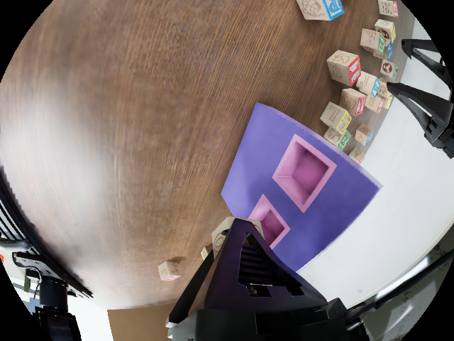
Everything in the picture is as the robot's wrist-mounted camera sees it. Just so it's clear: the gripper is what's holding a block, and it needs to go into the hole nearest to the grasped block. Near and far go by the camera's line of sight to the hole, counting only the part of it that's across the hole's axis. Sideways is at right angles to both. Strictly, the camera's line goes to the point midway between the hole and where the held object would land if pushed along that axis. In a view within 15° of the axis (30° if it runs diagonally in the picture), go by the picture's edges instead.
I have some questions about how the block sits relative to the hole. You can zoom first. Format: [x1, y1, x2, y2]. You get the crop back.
[200, 190, 350, 340]
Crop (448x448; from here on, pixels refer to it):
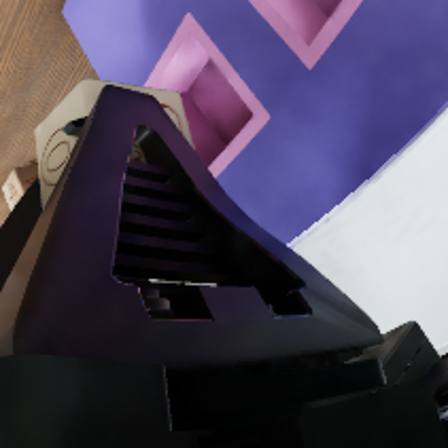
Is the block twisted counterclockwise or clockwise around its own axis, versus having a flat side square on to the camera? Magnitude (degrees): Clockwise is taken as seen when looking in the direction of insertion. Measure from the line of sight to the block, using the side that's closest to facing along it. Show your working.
Across its leading end, its midline runs from [150, 117] to [173, 215]
Square to the camera, that would run from [164, 111] to [158, 218]
So it's rolled about 25° counterclockwise
Answer: 25° counterclockwise
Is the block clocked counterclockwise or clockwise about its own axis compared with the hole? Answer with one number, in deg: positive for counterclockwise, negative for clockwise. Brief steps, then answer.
Across its leading end, its midline runs from [150, 117] to [173, 215]
Matched to the hole, that would run from [146, 121] to [178, 212]
So it's rolled about 9° clockwise
Answer: -9
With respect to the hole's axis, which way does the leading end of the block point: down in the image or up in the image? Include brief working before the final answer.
Leading end at [161, 164]
20 mm back along its center line: [97, 161]
If it were straight, that would be at [98, 183]
The difference has a component of 21.4 px up in the image
At about 3.9 px/mm, that's 21.4 / 3.9 = 5.5 mm
Its tail end leans asin(5.5 / 20) = 16° that way, so its leading end points down in the image
Answer: down
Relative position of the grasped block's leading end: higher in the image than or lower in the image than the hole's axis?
lower
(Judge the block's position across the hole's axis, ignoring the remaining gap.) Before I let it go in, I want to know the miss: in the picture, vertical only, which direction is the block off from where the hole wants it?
Down
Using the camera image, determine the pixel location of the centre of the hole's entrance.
[194, 107]
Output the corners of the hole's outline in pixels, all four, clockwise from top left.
[189, 30], [254, 115], [197, 179], [146, 99]
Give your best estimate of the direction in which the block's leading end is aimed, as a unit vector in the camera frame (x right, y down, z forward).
[0.88, 0.27, 0.40]
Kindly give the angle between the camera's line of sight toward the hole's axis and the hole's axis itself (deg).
48
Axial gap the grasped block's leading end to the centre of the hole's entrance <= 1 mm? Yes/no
no
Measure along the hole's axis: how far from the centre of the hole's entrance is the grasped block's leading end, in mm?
15.2 mm
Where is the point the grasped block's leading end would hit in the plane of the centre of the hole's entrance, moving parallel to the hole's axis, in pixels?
[202, 151]
